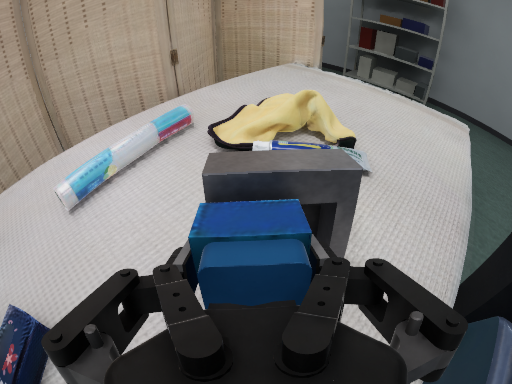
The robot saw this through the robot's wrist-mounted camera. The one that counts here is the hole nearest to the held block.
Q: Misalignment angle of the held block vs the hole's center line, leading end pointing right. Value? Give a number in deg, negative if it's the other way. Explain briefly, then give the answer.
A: Leading end at (250, 242)
50 mm back along its center line: (252, 297)
If it were straight, that would be at (254, 300)
The difference has a component of 1.1 px left
At about 1.87 px/mm, that's 1.1 / 1.87 = 0.6 mm
Its tail end leans asin(0.6 / 50) = 1° that way, so its leading end points right
So: +1

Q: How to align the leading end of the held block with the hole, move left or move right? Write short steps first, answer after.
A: Leading end at (250, 242), hole at (290, 241)
Gap along the axis ≈ 11.2 mm
Pushed straight in, it lands at (250, 232)
Its miss has a component of 38.5 px left
Scale that way ≈ 1.35 px/mm
Offset = 38.5 / 1.35 = 28.5 mm
So: Right

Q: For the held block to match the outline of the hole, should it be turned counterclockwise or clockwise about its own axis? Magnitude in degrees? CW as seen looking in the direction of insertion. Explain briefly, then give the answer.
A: Across its leading end, its midline runs from (206, 243) to (295, 239)
Matched to the hole, that would run from (206, 243) to (295, 239)
So it's rolled about 0°
So: 0°

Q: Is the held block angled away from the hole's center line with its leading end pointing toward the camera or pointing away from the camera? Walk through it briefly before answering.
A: Leading end at (250, 242)
50 mm back along its center line: (252, 297)
If it were straight, that would be at (254, 300)
The difference has a component of 3.2 px toward the camera
At about 1.12 px/mm, that's 3.2 / 1.12 = 2.9 mm
Its tail end leans asin(2.9 / 50) = 3° that way, so its leading end points away from the camera
So: Away

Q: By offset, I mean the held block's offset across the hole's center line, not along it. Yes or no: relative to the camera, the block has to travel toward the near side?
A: No

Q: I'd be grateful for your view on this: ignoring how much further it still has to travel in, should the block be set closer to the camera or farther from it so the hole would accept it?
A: farther

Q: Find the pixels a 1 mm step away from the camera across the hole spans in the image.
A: 1.0

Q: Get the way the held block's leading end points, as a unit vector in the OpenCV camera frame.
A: [-0.04, -0.42, 0.91]

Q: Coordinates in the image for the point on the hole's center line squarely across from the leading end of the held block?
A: (293, 251)
